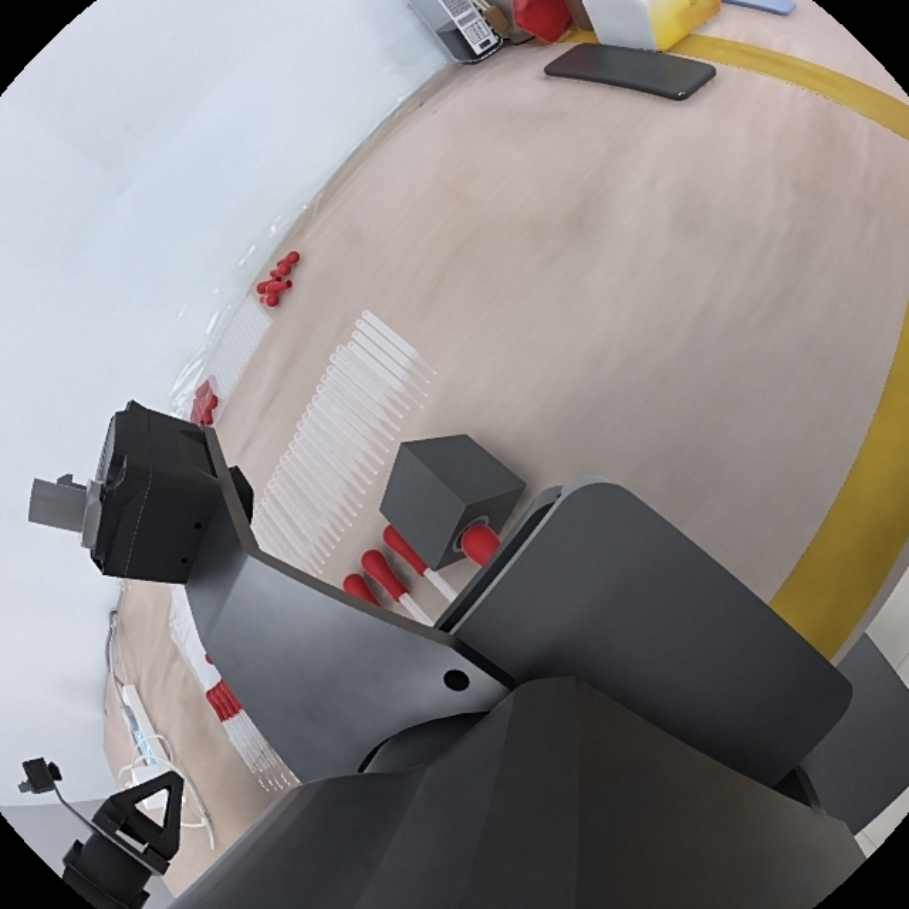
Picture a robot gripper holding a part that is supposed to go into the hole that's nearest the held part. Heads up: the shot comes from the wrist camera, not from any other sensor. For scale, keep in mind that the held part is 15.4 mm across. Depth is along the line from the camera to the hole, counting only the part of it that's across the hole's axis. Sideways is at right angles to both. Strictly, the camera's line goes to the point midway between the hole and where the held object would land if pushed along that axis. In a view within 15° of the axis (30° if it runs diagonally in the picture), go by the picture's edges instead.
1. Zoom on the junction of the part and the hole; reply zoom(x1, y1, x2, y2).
zoom(380, 450, 530, 600)
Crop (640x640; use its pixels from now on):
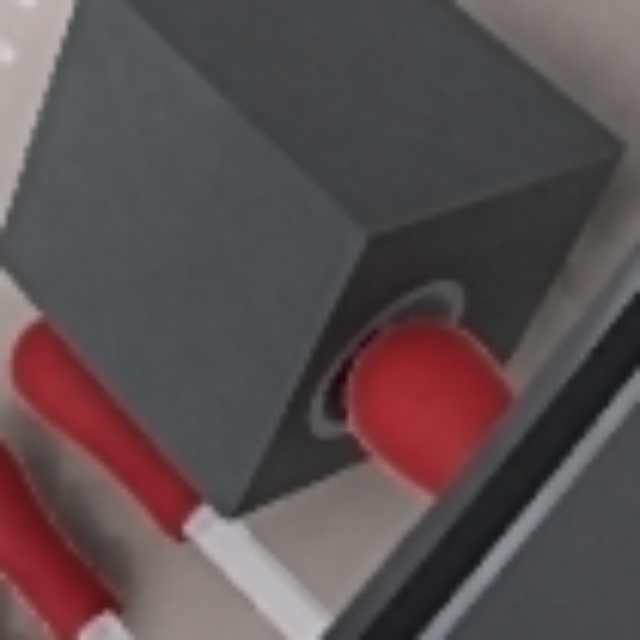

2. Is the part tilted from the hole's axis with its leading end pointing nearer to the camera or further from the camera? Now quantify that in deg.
further, 5.8°

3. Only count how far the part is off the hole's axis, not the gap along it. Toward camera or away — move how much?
7.3 mm away from the camera.

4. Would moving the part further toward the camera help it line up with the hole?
No
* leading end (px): (375, 348)
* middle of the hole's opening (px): (388, 360)
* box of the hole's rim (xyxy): [322, 294, 451, 424]
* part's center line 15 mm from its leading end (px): (470, 445)
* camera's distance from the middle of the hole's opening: 18.2 cm
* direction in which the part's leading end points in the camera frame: [-0.60, -0.53, 0.60]
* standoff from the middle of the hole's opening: 0.9 mm
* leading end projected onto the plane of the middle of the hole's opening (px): (369, 342)
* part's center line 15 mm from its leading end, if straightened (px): (476, 447)
